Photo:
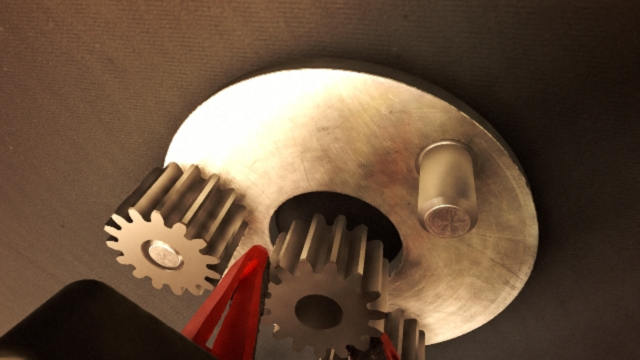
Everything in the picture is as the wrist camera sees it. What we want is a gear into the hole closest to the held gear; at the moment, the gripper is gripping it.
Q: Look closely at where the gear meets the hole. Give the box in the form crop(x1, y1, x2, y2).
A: crop(230, 120, 470, 360)
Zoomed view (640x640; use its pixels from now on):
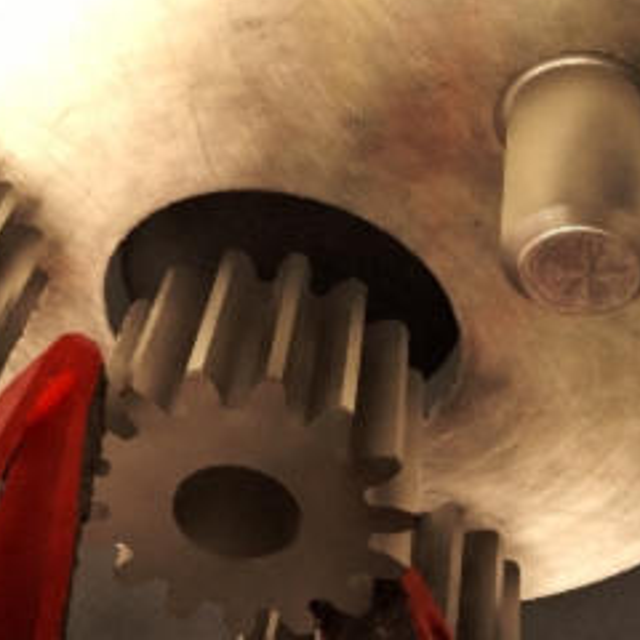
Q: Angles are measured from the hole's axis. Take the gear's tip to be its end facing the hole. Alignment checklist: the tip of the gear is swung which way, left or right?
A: left
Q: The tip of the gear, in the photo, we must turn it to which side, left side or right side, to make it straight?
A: right
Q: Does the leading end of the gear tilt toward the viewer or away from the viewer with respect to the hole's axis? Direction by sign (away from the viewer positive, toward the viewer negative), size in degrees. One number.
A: 10
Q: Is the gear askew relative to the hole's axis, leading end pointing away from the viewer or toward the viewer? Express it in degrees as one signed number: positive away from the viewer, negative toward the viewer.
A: 10
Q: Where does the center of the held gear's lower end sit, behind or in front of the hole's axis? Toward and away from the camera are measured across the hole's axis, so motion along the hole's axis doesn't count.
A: Behind
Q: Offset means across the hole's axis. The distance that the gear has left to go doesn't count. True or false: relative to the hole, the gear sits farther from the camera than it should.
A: True
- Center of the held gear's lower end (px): (267, 376)
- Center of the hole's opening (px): (276, 332)
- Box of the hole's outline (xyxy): [104, 190, 459, 449]
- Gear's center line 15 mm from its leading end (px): (250, 452)
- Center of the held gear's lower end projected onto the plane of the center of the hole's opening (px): (275, 347)
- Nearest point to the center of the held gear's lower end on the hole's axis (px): (269, 361)
